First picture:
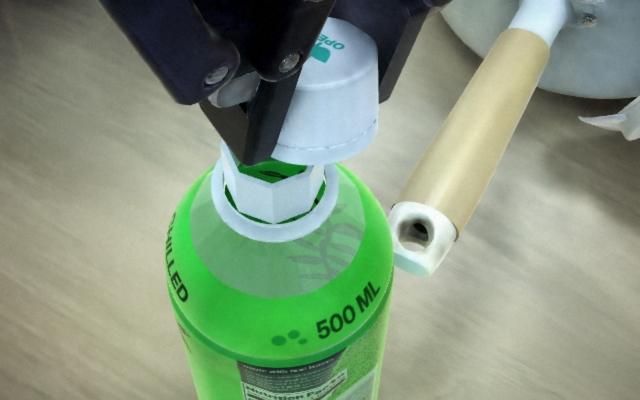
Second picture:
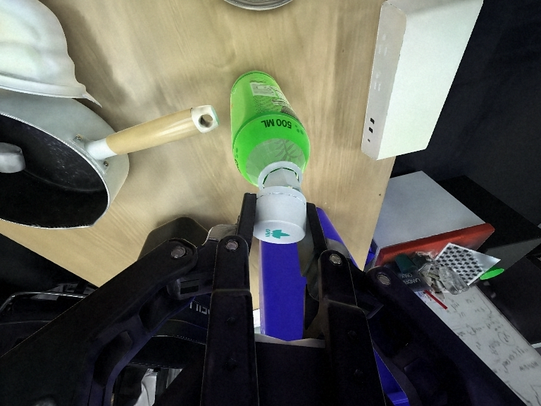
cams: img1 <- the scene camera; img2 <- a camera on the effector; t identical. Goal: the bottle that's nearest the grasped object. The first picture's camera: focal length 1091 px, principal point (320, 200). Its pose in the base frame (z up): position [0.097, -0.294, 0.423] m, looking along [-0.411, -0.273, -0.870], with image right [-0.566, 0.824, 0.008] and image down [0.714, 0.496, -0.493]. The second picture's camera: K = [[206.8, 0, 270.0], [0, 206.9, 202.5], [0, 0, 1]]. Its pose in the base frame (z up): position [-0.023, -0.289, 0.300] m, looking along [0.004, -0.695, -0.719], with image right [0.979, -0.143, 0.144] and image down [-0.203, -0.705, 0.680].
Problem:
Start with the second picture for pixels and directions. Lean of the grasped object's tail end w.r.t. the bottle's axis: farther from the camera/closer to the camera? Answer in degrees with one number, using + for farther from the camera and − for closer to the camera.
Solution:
12

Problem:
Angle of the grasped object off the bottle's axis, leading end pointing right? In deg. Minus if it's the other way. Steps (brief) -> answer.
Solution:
Leading end at (280, 201)
20 mm back along its center line: (277, 232)
If it were straight, that would be at (287, 227)
The difference has a component of 11.2 px left
At about 1.92 px/mm, that's 11.2 / 1.92 = 5.8 mm
Its tail end leans asin(5.8 / 20) = 17° that way, so its leading end points right
So: 17

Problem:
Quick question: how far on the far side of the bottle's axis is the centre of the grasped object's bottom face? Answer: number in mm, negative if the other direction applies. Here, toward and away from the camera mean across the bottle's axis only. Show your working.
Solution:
The second picture: leading end at (280, 201), bottle at (285, 199)
The first picture: leading end at (312, 126), bottle at (272, 143)
Let g be the gap along the axis, d the offset away from the second picture's camera, and s the offset to the right in the second picture
s ≈ -3.4 mm
In the second picture it looks 0.2 mm out along the axis: 0.69 g + 0.72 d + 0.01 s = 0.2
In the first picture it looks 9.4 mm across the axis (right is positive): -0.84 d - 0.54 s = 9.4
Solving: g = 9.7 mm, d = -9.0 mm
So: -9.0

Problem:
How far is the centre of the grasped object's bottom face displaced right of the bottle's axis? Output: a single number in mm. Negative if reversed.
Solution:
-3.4

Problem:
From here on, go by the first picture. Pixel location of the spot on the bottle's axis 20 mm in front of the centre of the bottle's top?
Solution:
(269, 95)

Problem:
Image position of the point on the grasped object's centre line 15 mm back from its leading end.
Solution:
(310, 71)

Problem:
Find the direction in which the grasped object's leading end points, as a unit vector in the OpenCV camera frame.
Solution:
[0.03, 0.77, 0.64]

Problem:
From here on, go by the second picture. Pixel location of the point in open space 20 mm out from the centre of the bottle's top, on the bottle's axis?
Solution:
(292, 222)

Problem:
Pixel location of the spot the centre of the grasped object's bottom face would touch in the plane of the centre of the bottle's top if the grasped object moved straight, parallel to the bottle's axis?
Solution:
(277, 190)

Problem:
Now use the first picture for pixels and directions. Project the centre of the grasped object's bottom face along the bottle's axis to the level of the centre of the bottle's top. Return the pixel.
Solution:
(312, 149)
